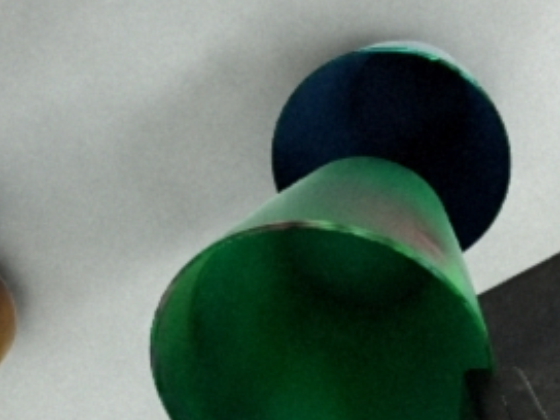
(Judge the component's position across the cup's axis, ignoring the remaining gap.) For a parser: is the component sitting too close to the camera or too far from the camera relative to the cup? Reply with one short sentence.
It is too far from the camera.

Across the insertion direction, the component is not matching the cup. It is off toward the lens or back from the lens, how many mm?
Back from the lens, 16.3 mm.

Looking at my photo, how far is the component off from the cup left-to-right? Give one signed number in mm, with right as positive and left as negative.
-1.5 mm

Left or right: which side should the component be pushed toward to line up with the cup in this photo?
right

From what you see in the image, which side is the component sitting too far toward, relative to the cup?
The left
